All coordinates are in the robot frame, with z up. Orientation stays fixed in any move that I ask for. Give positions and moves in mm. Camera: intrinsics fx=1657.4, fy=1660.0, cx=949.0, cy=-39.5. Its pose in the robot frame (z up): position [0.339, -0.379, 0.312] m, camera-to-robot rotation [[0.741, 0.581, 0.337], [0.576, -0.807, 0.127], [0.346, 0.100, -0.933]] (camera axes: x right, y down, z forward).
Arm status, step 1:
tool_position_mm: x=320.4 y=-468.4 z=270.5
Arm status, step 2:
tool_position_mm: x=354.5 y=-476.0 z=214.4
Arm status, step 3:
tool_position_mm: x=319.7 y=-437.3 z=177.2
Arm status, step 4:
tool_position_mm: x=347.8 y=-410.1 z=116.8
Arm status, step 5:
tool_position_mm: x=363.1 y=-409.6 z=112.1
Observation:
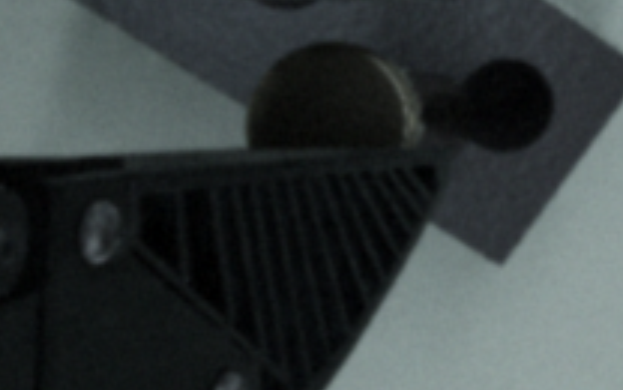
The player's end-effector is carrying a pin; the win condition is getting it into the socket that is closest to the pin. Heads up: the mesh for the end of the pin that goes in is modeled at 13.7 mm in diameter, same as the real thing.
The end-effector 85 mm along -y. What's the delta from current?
x=0.0 y=-85.0 z=0.0
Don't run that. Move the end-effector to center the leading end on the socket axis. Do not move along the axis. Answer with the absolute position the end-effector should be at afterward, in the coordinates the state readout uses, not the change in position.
x=372.0 y=-402.2 z=112.1
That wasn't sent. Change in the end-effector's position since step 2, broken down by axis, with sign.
x=8.6 y=66.4 z=-102.3
